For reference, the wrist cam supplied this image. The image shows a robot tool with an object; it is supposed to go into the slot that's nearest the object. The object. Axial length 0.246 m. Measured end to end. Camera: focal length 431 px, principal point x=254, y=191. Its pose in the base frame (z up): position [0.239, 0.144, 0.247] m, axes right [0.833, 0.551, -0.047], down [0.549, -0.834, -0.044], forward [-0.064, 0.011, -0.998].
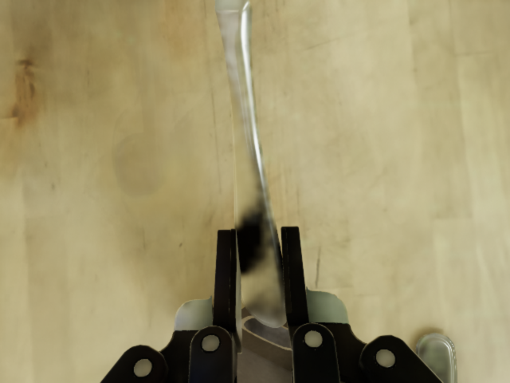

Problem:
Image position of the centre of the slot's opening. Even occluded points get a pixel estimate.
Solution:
x=271, y=332

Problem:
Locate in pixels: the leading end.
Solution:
x=265, y=320

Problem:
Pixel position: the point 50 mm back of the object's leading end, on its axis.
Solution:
x=253, y=218

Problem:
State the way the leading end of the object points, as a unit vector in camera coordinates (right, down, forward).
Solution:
[0.09, 0.85, 0.52]

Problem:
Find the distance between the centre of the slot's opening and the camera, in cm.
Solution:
18.1 cm

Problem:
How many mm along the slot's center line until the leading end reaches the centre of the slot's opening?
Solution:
4.3 mm

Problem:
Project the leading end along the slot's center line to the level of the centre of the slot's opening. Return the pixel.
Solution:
x=266, y=329

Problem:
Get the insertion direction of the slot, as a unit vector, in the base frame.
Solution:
[0.58, -0.74, -0.34]

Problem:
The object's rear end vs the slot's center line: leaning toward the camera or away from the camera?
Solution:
Toward

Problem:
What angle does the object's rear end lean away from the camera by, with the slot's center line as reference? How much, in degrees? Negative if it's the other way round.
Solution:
-14

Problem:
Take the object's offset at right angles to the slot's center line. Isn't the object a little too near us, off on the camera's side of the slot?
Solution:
No

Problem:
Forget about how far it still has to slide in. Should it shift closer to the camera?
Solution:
Yes

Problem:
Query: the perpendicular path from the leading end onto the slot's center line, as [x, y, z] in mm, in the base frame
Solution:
[2.2, 1.0, 1.6]
